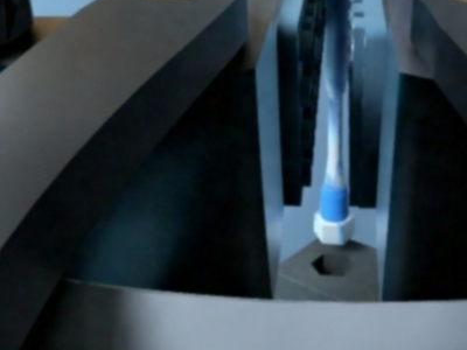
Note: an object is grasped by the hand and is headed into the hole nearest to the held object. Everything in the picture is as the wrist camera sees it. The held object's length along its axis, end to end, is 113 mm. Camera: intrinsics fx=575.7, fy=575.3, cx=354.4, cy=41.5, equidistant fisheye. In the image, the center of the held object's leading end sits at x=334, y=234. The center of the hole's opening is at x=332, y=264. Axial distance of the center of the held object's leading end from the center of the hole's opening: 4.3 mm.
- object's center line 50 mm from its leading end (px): x=337, y=34
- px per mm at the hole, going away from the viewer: 2.4
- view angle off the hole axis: 56°
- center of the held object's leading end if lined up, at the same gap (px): x=333, y=249
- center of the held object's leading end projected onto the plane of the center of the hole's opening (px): x=334, y=249

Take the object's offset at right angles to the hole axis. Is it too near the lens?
No

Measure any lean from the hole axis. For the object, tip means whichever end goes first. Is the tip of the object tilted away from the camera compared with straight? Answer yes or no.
yes
